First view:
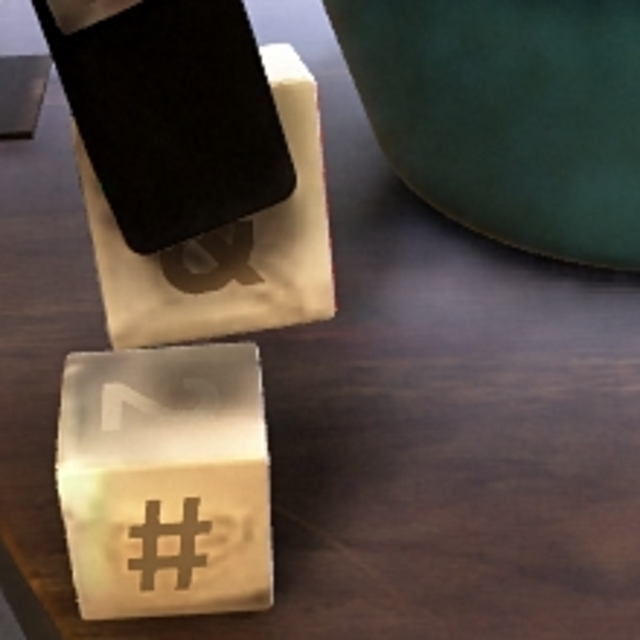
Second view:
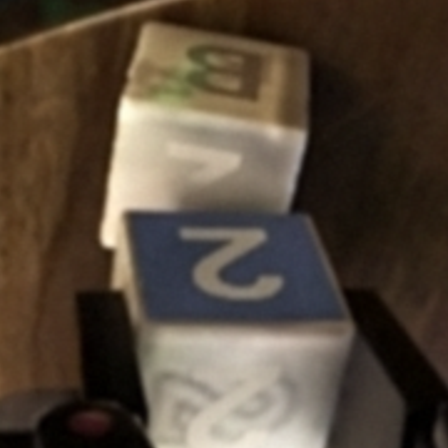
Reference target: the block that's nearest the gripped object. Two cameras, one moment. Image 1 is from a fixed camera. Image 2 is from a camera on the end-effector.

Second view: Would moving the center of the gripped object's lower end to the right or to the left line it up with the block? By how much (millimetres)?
left, 3.0 mm
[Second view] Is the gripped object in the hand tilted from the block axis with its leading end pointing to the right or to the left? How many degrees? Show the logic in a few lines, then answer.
Leading end at [203, 288]
20 mm back along its center line: [223, 369]
If it were straight, that would be at [191, 373]
The difference has a component of 31.6 px to the right
At about 6.94 px/mm, that's 31.6 / 6.94 = 4.6 mm
Its tail end leans asin(4.6 / 20) = 13° that way, so its leading end points to the left
So: left, 13°
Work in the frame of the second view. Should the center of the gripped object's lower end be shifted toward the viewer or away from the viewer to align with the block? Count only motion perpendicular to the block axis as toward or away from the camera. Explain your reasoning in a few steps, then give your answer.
The second view: leading end at [203, 288], block at [199, 192]
The first view: leading end at [217, 303], block at [160, 400]
Let g be the gap along the axis, d the offset away from the second view's camera, and s the offset to the right in the second view
s ≈ 3.0 mm
In the second view it looks 14.8 mm out along the axis: 0.55 g + 0.83 d - 0.01 s = 14.8
In the first view it looks 12.5 mm out along the axis: 0.82 g - 0.01 d + 0.57 s = 12.5
Solving: g = 13.3 mm, d = 9.1 mm
So: toward
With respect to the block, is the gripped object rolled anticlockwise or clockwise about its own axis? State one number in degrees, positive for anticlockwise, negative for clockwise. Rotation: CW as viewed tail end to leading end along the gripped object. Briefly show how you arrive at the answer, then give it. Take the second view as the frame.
Across its leading end, its midline runs from [110, 287] to [294, 289]
Matched to the block, that would run from [110, 283] to [293, 293]
So it's rolled about 3° anticlockwise
So: 3
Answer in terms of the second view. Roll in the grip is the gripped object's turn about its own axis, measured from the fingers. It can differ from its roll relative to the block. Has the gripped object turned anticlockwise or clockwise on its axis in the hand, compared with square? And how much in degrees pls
clockwise, 1°
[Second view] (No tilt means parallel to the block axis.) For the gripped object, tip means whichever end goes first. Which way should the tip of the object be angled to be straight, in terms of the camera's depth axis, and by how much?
Toward the camera, 4°
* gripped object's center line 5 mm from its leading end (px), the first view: [212, 267]
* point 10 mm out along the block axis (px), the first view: [154, 340]
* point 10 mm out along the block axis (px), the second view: [193, 227]
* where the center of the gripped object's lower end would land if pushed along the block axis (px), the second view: [210, 240]
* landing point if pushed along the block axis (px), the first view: [222, 383]
